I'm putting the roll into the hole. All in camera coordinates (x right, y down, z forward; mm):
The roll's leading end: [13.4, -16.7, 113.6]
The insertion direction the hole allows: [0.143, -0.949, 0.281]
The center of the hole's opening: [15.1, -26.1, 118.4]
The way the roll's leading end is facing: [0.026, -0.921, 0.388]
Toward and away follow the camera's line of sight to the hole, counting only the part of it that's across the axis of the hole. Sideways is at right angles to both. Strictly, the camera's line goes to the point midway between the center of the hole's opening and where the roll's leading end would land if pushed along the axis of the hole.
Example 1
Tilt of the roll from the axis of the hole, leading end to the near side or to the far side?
far side
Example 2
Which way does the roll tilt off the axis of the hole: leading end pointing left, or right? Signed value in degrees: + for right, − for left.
-7
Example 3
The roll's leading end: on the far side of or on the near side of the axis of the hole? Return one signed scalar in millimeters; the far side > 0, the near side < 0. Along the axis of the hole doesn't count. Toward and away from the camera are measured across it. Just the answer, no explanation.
-2
